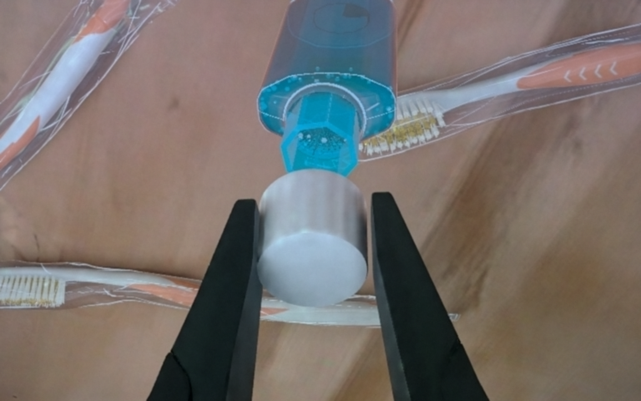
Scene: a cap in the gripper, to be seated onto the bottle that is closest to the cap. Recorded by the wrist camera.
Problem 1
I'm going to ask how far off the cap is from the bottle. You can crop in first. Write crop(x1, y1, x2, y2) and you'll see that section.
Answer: crop(240, 80, 480, 320)
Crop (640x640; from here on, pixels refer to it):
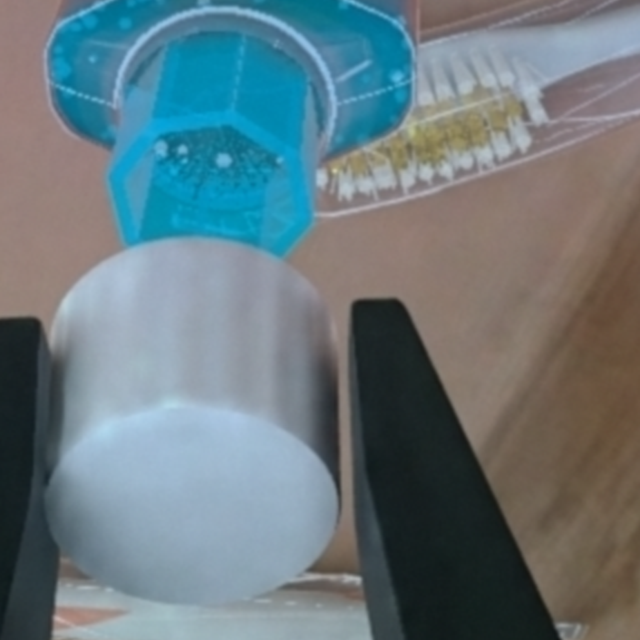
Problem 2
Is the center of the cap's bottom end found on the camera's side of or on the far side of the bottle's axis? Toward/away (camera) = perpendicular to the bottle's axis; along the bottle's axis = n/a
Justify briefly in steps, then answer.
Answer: Leading end at (194, 345), bottle at (210, 199)
Gap along the axis ≈ 14.7 mm
Pushed straight on, it lands at (210, 245)
Its miss has a component of 44.9 px away from the camera
Scale that way ≈ 9.76 px/mm
Offset = 44.9 / 9.76 = 4.6 mm
Answer: far side
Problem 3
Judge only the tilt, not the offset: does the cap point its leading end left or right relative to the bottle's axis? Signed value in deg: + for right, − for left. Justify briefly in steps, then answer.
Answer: Leading end at (194, 345)
10 mm back along its center line: (192, 433)
If it were straight, that would be at (182, 422)
The difference has a component of 12.4 px right
At about 13.11 px/mm, that's 12.4 / 13.11 = 0.9 mm
Its tail end leans asin(0.9 / 10) = 5° that way, so its leading end points left
Answer: -5
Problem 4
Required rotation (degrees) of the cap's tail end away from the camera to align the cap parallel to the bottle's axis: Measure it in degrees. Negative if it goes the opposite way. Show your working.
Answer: If it were straight, the cap would be seen about 37° from end-on
It's seen about 43° from end-on
Its tail end leans 43 - 37 = 6° away from the camera, so its leading end points towards the camera
Answer: -6
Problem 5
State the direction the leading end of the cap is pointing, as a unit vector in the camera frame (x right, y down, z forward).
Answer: [0.00, -0.67, 0.74]
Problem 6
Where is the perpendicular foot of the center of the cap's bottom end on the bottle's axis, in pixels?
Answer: (194, 298)
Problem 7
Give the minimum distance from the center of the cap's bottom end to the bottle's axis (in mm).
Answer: 4.6 mm
